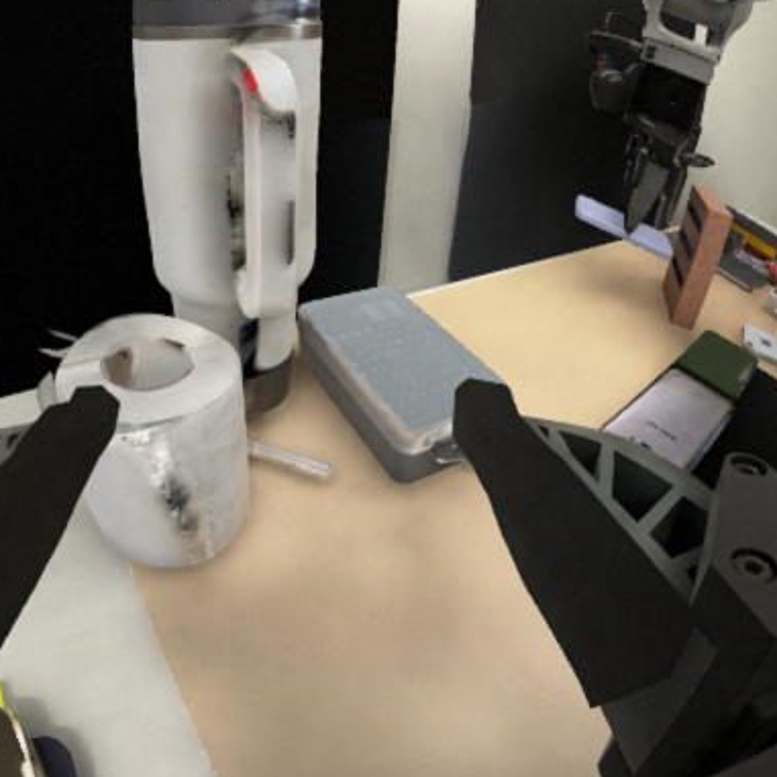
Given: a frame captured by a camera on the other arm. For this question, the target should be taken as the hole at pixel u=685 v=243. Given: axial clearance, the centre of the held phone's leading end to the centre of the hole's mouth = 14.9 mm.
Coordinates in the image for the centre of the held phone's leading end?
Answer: (669, 248)

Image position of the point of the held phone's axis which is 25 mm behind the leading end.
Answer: (649, 238)

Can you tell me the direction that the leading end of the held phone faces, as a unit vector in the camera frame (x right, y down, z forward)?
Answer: [0.88, 0.40, -0.27]

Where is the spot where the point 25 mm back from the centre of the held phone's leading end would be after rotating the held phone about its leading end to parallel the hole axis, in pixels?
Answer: (648, 242)

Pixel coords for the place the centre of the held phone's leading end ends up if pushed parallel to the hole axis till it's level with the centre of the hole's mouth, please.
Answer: (681, 252)

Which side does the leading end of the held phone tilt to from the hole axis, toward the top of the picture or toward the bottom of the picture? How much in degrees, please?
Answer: 9 deg down

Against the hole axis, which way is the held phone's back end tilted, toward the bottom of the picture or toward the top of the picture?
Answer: up

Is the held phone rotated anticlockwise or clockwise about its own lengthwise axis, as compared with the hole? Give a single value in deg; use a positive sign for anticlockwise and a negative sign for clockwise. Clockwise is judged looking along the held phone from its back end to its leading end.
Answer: 1

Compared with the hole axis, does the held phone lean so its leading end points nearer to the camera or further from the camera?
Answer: further

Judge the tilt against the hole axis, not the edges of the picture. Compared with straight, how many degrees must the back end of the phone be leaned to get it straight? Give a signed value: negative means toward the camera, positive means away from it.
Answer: +3°
